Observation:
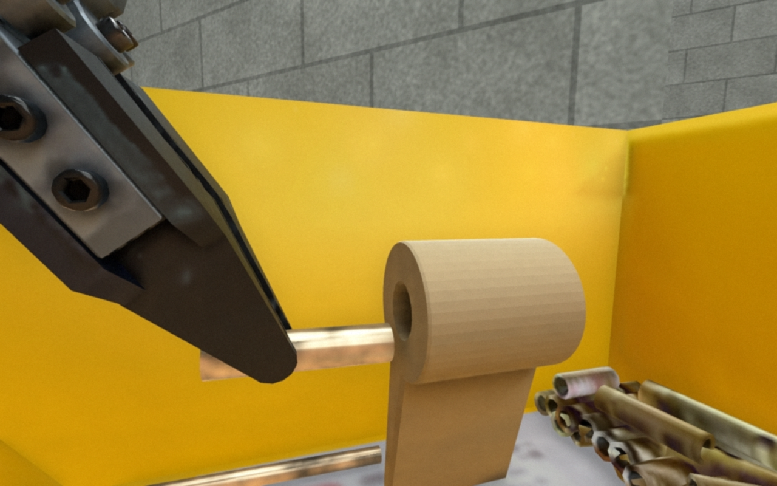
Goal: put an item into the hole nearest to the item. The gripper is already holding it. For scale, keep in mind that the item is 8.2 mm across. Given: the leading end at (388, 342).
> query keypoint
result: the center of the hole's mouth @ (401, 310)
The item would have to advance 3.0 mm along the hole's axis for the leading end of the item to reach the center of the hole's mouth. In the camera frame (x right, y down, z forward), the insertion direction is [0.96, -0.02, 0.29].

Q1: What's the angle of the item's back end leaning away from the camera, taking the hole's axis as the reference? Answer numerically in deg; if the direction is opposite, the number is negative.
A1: -1

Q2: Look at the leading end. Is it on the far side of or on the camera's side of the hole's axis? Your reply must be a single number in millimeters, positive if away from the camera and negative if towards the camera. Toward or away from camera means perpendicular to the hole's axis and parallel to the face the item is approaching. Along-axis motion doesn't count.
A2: +2

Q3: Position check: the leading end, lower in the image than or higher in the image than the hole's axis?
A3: lower

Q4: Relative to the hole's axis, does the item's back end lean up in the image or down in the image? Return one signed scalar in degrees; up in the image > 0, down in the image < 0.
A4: +1

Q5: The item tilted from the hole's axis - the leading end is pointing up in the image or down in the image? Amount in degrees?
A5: 1° down

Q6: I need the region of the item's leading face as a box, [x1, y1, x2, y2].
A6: [383, 323, 394, 361]

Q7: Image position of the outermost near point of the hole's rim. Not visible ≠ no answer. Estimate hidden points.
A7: (411, 308)

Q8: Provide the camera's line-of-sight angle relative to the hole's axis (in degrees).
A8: 72

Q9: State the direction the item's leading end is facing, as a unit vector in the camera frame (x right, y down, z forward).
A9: [0.95, 0.00, 0.30]

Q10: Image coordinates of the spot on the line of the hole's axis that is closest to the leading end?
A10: (388, 311)

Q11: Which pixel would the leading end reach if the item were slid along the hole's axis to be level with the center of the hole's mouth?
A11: (401, 340)

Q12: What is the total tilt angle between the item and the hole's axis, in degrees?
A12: 1
